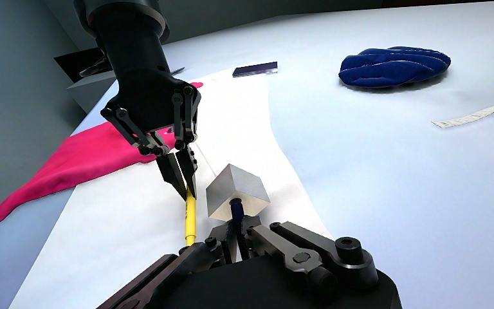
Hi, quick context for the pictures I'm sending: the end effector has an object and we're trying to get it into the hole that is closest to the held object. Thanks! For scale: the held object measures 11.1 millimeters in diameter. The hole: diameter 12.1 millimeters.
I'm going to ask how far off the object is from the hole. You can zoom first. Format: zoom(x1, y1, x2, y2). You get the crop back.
zoom(190, 160, 290, 260)
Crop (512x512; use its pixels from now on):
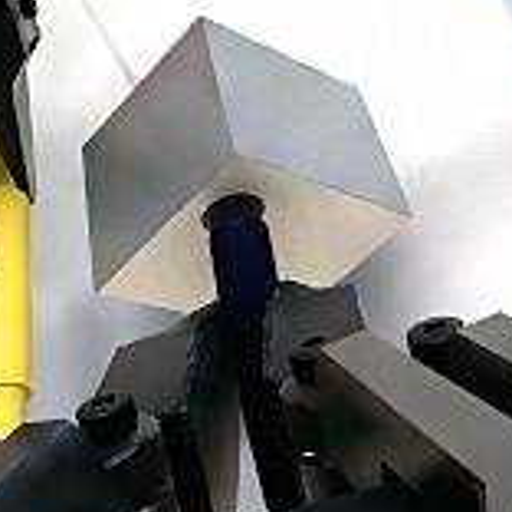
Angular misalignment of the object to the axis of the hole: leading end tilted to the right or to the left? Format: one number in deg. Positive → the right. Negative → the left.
3
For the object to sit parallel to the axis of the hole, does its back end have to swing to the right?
Yes
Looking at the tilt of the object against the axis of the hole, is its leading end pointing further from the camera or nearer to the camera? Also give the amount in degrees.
20 deg nearer
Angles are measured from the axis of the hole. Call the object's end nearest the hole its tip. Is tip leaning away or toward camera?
toward
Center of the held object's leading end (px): [237, 227]
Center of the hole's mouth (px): [233, 214]
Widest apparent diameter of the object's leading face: 61 px
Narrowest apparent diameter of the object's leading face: 15 px
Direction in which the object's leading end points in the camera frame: [-0.21, -0.85, 0.49]
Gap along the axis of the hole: 4.0 mm
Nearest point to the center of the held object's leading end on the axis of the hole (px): [237, 232]
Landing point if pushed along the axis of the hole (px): [232, 209]
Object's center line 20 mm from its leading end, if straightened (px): [261, 329]
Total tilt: 20 deg
